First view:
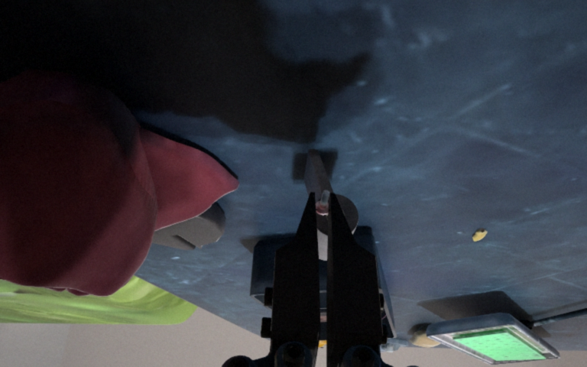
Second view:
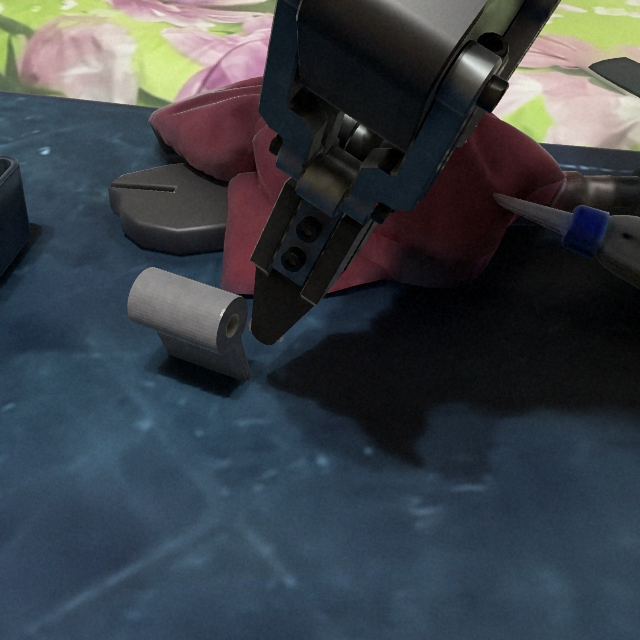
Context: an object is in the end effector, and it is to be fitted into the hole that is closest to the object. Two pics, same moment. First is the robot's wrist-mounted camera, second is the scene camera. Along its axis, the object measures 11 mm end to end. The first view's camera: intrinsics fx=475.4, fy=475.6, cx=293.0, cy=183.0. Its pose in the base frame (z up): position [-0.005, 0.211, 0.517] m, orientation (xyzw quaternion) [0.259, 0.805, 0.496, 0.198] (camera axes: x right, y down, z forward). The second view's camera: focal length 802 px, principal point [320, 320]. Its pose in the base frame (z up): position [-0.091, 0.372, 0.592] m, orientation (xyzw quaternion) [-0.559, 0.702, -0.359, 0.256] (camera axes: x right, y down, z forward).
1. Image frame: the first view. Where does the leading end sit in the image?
[321, 210]

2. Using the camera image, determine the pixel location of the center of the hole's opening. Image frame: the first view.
[335, 215]

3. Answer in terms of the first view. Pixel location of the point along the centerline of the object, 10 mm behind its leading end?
[325, 193]

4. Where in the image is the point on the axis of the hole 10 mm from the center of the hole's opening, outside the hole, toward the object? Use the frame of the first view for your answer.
[338, 204]

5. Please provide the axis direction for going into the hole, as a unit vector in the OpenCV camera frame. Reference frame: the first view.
[-0.04, 0.43, 0.90]

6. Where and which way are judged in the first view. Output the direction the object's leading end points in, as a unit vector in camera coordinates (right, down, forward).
[-0.10, 0.62, 0.78]

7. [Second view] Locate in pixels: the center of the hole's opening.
[232, 325]

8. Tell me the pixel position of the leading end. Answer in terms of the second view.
[251, 319]

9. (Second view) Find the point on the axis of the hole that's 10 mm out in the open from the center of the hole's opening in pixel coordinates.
[263, 336]

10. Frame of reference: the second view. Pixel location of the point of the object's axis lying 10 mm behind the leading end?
[280, 337]

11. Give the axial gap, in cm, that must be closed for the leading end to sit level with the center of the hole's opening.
0.30 cm

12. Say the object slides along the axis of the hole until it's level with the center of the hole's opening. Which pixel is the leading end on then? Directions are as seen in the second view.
[242, 316]

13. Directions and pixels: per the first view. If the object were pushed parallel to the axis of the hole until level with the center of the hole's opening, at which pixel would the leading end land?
[321, 213]

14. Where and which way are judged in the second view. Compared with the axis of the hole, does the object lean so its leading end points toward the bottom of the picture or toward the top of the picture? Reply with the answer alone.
Up

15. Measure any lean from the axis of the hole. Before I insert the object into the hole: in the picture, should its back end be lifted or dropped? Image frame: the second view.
Lifted

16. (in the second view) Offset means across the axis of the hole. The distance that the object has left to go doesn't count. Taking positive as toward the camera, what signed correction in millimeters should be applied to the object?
+4.1 mm

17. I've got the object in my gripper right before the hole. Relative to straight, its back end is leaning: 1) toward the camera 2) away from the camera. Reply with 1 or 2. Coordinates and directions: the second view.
2

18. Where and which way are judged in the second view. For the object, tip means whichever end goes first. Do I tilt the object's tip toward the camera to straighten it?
No.
